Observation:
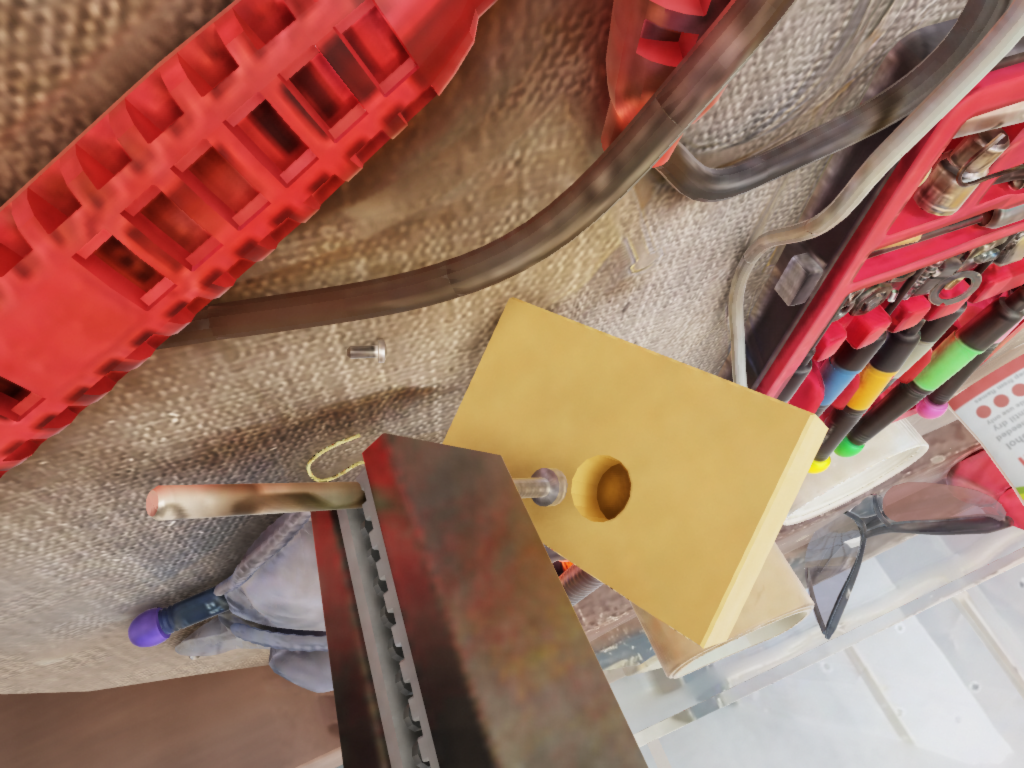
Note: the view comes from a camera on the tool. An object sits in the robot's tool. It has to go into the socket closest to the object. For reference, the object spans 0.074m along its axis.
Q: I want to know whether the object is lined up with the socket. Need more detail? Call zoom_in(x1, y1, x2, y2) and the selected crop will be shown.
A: zoom_in(480, 360, 690, 570)
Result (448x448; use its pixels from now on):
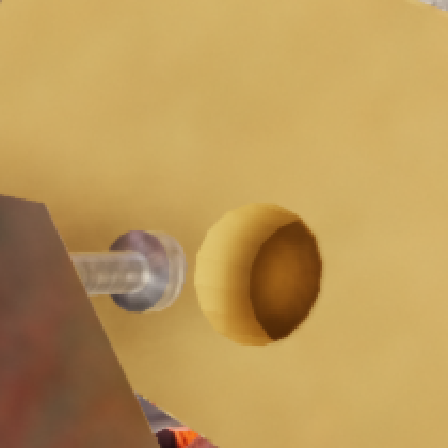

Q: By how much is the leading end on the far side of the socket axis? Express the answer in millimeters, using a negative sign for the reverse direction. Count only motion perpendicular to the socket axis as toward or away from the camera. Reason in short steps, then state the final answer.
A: Leading end at (160, 270), socket at (257, 273)
Gap along the axis ≈ 6.2 mm
Pushed straight in, it lands at (192, 276)
Its miss has a component of 63.2 px further from the camera
Scale that way ≈ 9.88 px/mm
Offset = 63.2 / 9.88 = 6.4 mm
So: 6.4

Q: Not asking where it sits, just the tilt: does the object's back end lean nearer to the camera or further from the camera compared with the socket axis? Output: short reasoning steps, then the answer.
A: Leading end at (160, 270)
10 mm back along its center line: (92, 273)
If it were straight, that would be at (101, 259)
The difference has a component of 7.4 px further from the camera
At about 10.23 px/mm, that's 7.4 / 10.23 = 0.7 mm
Its back end leans asin(0.7 / 10) = 4° that way, so its leading end points nearer to the camera
So: Further

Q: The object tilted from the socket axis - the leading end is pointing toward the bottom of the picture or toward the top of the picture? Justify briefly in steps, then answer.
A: Leading end at (160, 270)
10 mm back along its center line: (92, 273)
If it were straight, that would be at (101, 259)
The difference has a component of 15.9 px toward the bottom of the picture
At about 12.14 px/mm, that's 15.9 / 12.14 = 1.3 mm
Its back end leans asin(1.3 / 10) = 7° that way, so its leading end points toward the top of the picture
So: Up

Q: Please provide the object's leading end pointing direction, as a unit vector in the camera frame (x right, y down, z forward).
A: [0.62, 0.10, 0.78]
